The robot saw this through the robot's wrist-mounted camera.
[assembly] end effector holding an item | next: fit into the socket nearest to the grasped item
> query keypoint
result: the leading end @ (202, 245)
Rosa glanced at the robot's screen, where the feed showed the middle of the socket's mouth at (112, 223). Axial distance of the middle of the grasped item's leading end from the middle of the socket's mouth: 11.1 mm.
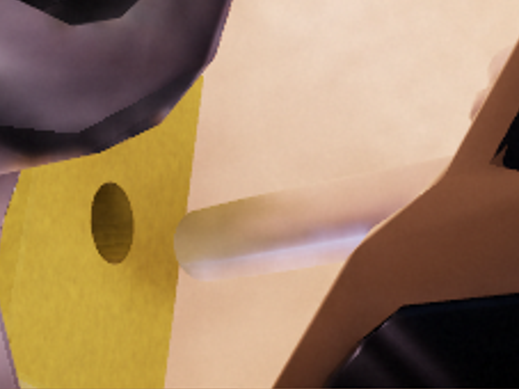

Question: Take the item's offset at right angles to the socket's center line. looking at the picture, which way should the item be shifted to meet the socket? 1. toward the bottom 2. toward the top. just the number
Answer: 2
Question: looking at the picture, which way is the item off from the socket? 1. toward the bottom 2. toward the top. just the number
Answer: 1
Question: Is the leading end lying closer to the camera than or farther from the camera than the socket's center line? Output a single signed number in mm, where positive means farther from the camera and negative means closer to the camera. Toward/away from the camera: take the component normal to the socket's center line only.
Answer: 0
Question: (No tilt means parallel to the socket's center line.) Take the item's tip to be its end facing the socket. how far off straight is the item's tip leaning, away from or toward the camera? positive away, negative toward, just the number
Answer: +23.6°
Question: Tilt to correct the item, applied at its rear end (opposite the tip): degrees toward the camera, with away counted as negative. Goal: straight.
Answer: -23.6°
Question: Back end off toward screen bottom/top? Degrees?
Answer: Toward screen top, 4.3°
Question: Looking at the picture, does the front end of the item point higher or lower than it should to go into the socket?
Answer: lower
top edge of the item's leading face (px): (198, 208)
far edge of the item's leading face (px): (230, 242)
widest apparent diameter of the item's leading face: 73 px
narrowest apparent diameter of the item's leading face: 57 px
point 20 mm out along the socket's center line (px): (276, 211)
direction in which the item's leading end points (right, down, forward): [-0.61, 0.23, 0.76]
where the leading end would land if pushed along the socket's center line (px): (113, 250)
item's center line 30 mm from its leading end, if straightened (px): (467, 228)
